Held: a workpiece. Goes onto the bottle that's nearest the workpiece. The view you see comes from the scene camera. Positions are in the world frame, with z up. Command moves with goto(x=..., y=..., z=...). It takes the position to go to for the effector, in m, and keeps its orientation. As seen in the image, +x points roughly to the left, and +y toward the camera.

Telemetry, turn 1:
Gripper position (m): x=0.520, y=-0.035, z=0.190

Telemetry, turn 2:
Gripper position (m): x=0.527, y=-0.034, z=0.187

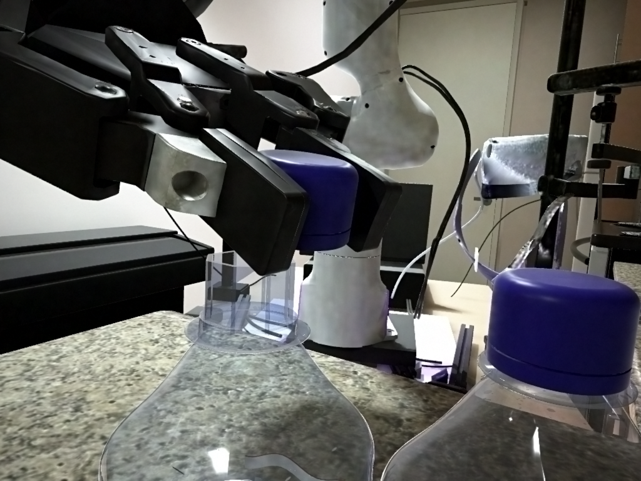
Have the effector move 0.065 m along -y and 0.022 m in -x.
goto(x=0.505, y=-0.099, z=0.187)
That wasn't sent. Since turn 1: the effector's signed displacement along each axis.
x=0.007, y=0.001, z=-0.003
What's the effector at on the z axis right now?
0.187 m
